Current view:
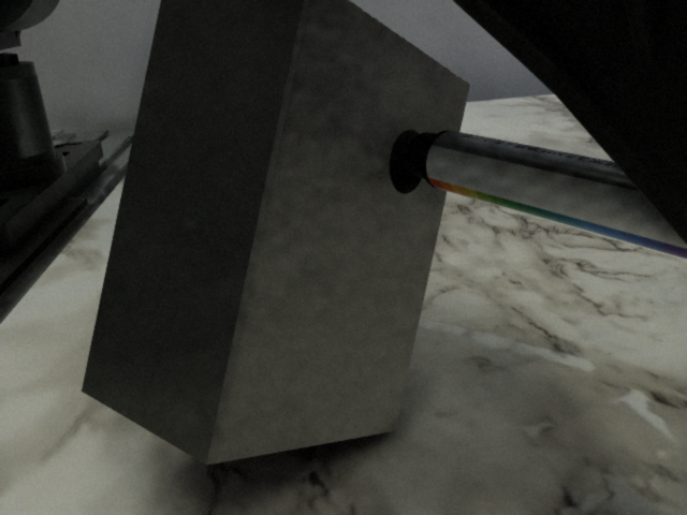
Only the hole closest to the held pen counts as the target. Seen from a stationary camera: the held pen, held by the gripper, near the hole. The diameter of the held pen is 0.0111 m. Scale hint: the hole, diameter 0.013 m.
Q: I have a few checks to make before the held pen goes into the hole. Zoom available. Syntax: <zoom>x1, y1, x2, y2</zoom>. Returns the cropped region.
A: <zoom>340, 50, 630, 340</zoom>
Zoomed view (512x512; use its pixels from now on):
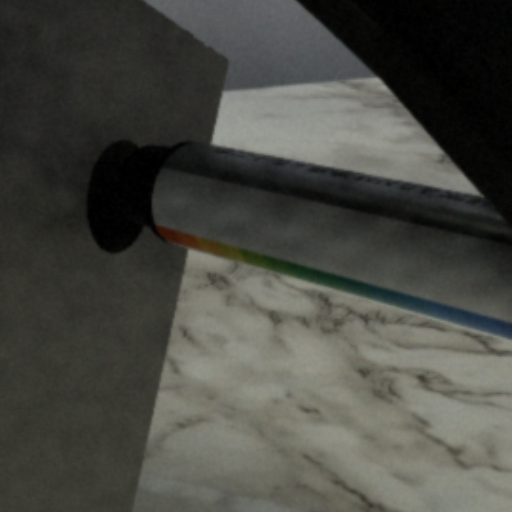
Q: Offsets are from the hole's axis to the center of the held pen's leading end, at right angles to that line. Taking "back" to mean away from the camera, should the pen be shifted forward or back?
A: back
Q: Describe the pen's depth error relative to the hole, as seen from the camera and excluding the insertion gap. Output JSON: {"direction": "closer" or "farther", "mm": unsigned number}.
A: {"direction": "closer", "mm": 1}
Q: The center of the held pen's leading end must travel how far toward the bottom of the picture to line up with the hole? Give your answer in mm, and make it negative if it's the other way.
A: 2
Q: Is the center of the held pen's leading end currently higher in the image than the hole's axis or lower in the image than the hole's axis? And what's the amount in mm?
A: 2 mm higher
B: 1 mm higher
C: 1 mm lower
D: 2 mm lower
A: A
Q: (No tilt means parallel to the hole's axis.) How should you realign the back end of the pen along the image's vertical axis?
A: Tilt it up
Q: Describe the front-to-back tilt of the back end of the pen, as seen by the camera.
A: Leaning toward the camera
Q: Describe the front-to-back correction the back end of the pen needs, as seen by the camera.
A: Leaning away from the camera
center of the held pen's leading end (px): (144, 183)
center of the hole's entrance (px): (120, 197)
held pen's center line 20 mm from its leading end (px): (277, 215)
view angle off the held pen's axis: 42°
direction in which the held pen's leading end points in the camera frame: [-0.56, -0.28, 0.78]
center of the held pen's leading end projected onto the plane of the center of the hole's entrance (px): (118, 181)
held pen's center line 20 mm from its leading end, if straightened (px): (309, 199)
